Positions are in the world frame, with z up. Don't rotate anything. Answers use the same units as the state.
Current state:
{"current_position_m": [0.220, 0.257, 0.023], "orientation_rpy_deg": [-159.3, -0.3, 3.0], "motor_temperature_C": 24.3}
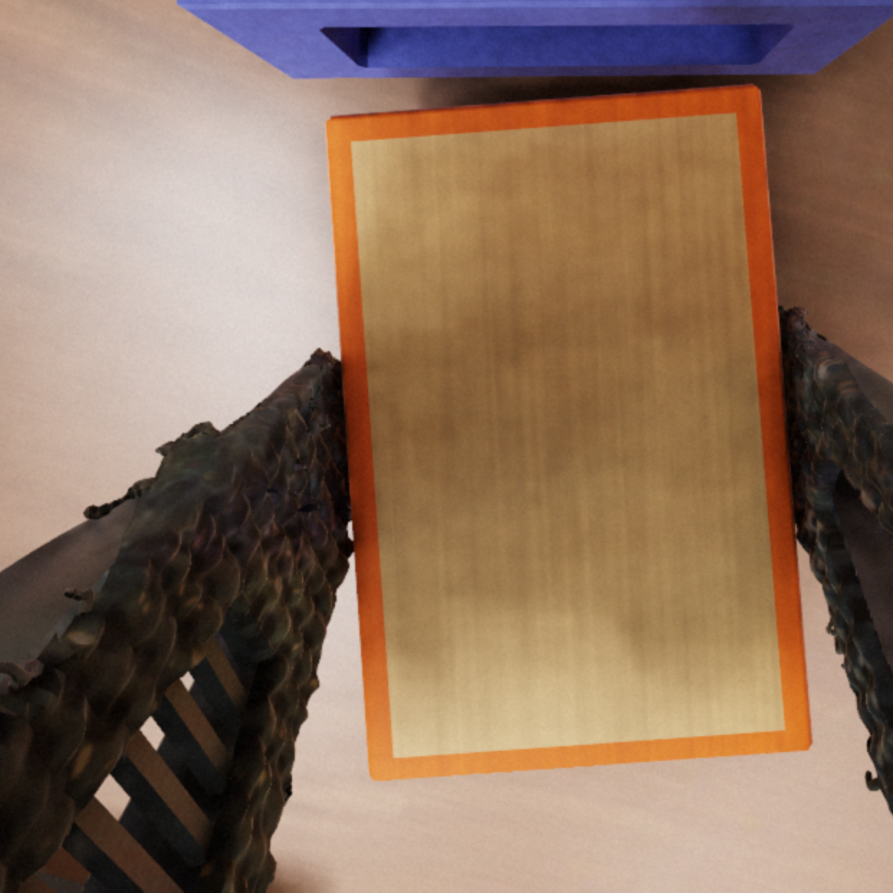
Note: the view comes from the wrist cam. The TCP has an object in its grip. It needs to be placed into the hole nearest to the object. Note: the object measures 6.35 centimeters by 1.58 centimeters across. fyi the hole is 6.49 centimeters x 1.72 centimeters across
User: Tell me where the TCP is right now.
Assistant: [0.220, 0.257, 0.023]

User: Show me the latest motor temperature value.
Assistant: 24.3 C

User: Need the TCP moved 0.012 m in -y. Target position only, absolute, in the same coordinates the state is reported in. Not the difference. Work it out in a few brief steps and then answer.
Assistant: Now at [0.220, 0.257, 0.023]
Move by [0.000, -0.012, 0.000]
x: 0.220 + 0.000 = 0.220
y: 0.257 - 0.012 = 0.245
z: 0.023 + 0.000 = 0.023
=> [0.220, 0.245, 0.023]
